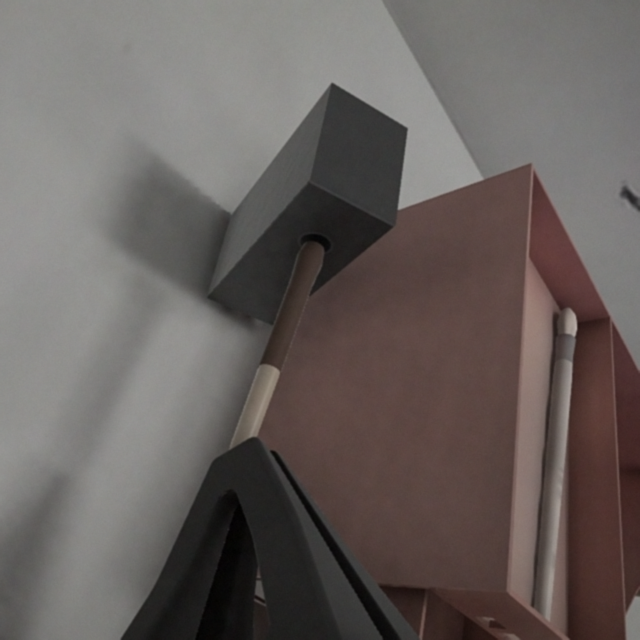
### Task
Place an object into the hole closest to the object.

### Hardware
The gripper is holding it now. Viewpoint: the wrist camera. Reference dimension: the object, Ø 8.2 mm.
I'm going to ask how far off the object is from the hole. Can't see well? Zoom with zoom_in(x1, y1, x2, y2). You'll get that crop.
zoom_in(210, 200, 360, 350)
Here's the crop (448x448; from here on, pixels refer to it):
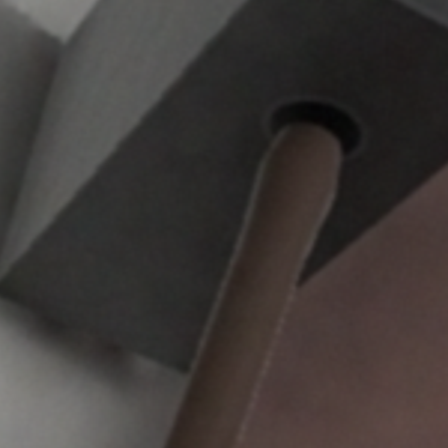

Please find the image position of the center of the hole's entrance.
(315, 130)

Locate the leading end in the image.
(310, 144)

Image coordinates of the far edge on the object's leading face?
(306, 165)

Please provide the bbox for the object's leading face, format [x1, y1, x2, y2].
[278, 120, 343, 167]

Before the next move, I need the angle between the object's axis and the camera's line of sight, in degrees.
52

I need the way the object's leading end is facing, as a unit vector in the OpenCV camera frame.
[0.27, -0.80, 0.53]

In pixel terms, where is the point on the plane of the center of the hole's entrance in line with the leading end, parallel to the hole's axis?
(317, 112)

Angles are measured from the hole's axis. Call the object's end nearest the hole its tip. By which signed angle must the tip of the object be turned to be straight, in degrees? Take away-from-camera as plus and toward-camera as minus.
-2°

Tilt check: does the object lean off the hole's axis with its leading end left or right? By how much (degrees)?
7° right

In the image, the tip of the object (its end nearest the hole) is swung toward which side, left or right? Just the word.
right

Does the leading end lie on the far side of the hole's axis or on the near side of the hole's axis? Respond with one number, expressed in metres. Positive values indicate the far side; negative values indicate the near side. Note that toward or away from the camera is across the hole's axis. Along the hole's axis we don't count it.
-0.0032

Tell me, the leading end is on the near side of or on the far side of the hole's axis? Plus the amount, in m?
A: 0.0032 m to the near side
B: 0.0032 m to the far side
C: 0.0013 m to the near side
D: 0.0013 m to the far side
A

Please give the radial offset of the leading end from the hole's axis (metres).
0.0032
